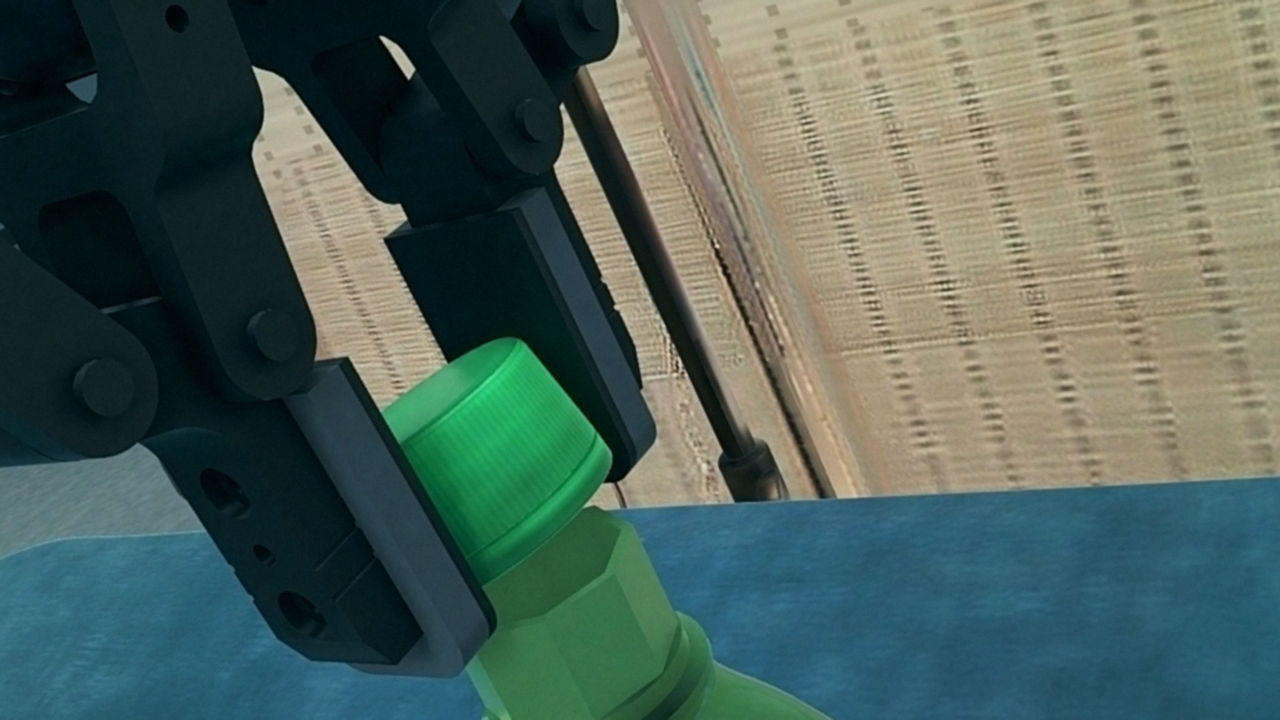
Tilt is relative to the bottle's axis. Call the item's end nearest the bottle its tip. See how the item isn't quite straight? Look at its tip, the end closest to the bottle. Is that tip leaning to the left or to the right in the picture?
Right

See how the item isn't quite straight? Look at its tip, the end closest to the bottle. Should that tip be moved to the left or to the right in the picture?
Left

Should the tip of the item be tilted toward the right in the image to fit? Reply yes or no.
no

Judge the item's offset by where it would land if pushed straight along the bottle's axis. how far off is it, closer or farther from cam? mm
farther, 4 mm

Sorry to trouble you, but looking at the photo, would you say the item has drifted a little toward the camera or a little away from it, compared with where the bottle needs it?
away

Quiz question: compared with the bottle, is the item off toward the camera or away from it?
Away from it

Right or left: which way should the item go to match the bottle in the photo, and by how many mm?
Right, 1 mm

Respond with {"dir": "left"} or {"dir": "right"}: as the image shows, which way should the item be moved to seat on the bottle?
{"dir": "right"}

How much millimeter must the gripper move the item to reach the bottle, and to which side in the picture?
1 mm to the right

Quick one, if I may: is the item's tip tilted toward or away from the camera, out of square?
Toward

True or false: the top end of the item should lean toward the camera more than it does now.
True

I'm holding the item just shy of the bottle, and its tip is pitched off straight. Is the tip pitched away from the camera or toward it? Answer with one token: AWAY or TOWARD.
TOWARD
